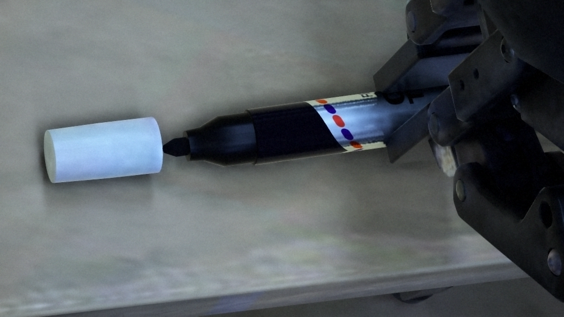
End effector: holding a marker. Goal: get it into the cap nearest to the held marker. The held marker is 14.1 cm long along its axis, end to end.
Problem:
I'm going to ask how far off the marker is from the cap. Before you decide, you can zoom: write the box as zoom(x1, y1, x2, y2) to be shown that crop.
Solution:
zoom(120, 40, 300, 220)
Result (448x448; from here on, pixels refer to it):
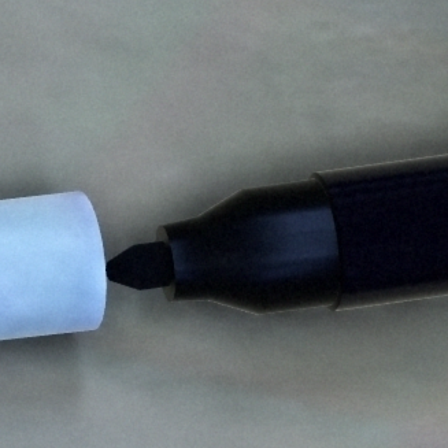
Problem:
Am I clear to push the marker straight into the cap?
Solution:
No. Tilt the marker's rear end 4° farther from the camera, pivoting on its leading end. Then slide it straight in.
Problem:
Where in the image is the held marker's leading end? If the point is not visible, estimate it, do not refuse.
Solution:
(105, 271)
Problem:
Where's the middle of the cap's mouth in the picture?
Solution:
(86, 260)
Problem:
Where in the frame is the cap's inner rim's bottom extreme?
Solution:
(93, 328)
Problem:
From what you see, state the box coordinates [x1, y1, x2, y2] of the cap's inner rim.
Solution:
[67, 193, 105, 327]
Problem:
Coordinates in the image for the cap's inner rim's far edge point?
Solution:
(68, 262)
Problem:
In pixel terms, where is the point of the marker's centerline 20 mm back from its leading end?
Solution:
(291, 246)
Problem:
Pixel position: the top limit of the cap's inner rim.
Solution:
(78, 192)
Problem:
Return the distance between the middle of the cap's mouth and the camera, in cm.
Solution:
44.3 cm
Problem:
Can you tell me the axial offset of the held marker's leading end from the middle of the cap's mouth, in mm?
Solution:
1.4
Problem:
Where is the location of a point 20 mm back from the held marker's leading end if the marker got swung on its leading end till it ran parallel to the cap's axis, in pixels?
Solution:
(289, 251)
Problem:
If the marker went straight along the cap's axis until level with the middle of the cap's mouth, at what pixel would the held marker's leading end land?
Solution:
(92, 273)
